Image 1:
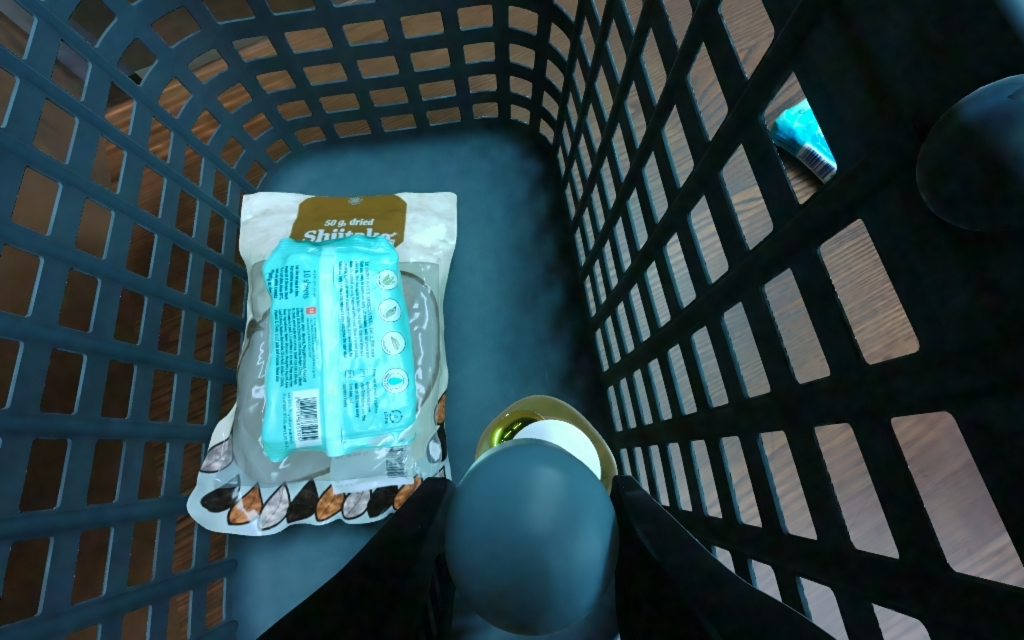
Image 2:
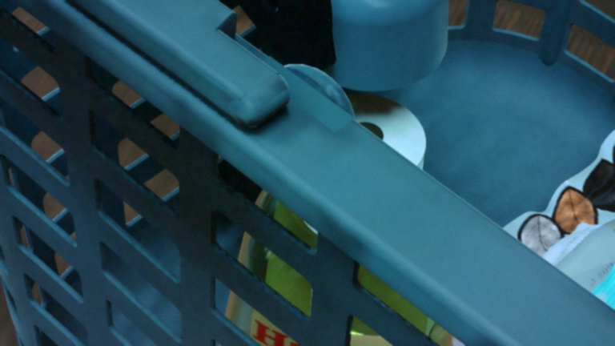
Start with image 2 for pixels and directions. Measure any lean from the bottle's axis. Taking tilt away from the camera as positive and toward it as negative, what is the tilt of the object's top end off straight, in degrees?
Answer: +2°

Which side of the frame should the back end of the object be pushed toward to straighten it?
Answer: Right

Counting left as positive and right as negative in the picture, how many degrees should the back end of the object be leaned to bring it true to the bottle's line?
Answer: -5°

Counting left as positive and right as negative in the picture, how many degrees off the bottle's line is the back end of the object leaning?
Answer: 5°

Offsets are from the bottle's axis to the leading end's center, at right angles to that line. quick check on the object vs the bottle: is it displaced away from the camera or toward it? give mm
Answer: away from the camera, 11 mm

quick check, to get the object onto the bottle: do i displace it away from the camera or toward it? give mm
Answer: toward the camera, 11 mm

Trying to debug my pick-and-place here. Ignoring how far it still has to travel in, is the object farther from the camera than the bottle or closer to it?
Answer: Farther

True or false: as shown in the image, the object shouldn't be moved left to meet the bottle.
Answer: True

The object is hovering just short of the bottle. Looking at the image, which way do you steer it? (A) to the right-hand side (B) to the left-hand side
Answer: A
